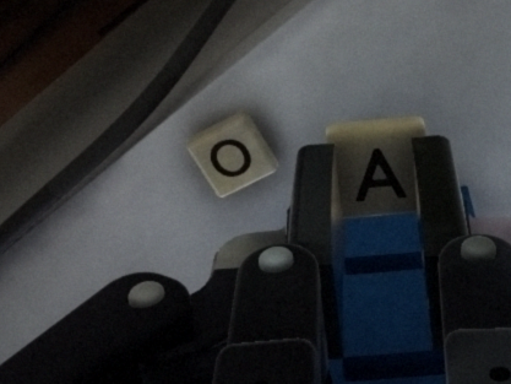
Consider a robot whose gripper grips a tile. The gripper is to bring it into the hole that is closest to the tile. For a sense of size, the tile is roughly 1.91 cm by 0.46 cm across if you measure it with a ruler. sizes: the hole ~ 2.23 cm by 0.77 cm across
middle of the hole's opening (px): (396, 365)
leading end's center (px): (382, 211)
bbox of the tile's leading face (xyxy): [334, 201, 431, 222]
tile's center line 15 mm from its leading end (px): (376, 143)
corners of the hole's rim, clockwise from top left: (342, 357), (448, 349), (451, 373), (342, 382)
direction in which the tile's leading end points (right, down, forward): [0.09, 0.95, 0.31]
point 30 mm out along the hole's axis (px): (383, 238)
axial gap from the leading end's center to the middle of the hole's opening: 33.6 mm
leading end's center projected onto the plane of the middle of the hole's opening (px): (396, 353)

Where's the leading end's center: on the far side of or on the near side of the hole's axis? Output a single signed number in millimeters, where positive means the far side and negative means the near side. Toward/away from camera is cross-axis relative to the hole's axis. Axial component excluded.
+3.9

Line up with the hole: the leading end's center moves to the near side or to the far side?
near side

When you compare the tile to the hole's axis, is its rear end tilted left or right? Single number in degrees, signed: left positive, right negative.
0

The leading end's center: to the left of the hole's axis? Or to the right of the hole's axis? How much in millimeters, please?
right, 0.2 mm
